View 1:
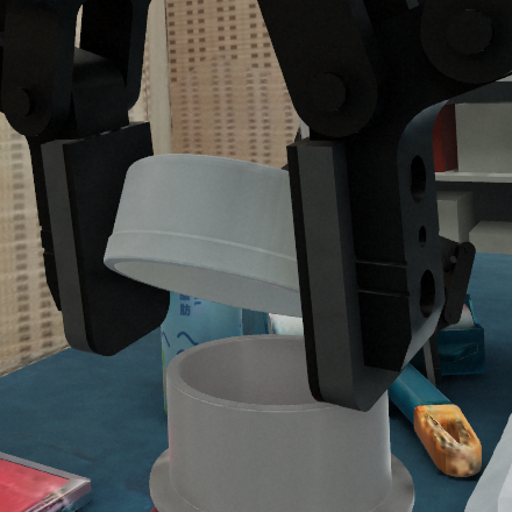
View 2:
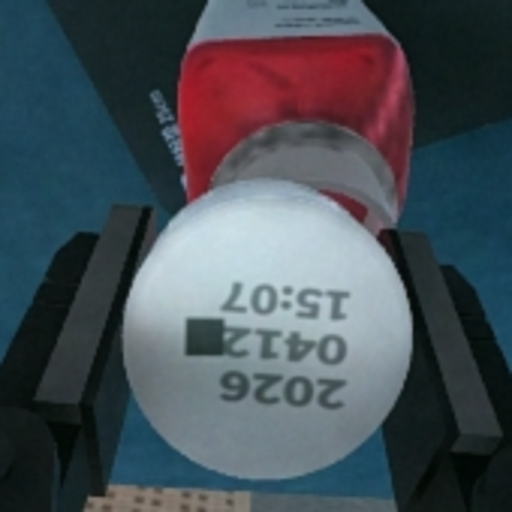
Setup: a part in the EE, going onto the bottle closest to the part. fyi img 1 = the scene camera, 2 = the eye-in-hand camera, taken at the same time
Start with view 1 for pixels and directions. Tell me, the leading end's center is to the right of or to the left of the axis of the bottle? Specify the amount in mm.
Left, 7.5 mm

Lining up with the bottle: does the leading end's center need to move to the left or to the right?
Right

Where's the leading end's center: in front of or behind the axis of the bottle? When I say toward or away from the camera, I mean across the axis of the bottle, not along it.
Behind

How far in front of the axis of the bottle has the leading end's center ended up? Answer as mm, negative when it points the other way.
-3.9

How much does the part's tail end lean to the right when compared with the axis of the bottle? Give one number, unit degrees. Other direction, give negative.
13

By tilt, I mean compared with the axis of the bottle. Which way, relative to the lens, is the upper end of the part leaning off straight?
Away from the lens

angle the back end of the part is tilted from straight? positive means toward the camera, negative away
-21°
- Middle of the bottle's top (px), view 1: [274, 366]
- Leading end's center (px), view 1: [223, 291]
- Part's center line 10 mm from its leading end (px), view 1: [234, 230]
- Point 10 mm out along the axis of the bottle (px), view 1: [271, 302]
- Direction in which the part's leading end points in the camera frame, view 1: [-0.21, 0.91, -0.36]
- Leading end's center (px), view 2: [263, 300]
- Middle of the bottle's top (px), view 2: [309, 259]
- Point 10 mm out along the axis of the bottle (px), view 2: [313, 298]
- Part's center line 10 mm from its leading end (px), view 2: [266, 322]
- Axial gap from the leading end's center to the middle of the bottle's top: 10.9 mm
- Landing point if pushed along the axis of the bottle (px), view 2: [263, 258]
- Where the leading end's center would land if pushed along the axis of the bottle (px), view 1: [226, 358]
